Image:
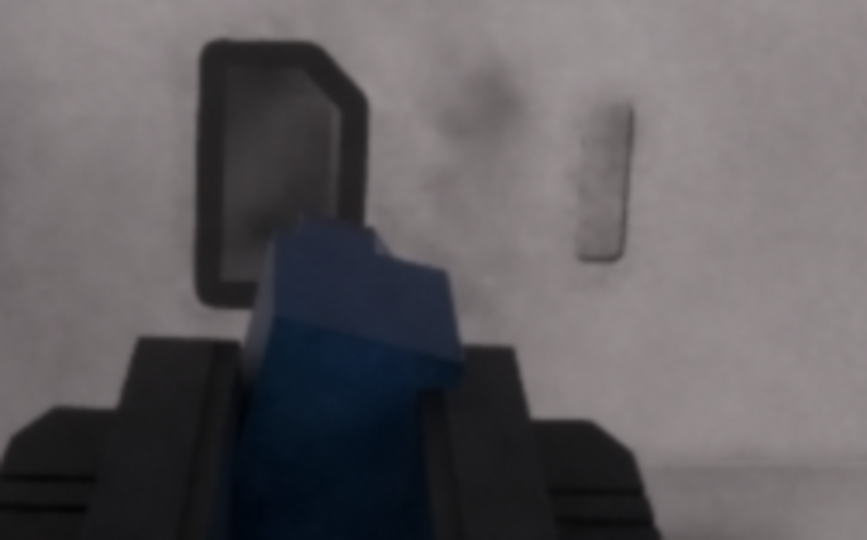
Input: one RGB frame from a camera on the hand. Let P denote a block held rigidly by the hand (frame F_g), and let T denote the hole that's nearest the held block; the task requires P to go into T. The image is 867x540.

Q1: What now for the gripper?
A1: Tilt the block's rear end 4 degrees right, pivoting on its leading end. Move the block 2 mm left and 4 mm toward the camera. Then push it straight in.
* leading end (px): (326, 334)
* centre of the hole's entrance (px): (281, 176)
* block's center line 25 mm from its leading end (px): (324, 475)
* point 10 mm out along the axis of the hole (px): (286, 213)
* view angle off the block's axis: 21 degrees
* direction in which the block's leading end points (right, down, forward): [-0.02, -0.20, 0.98]
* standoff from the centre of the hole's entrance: 28 mm
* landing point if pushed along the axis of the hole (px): (306, 216)
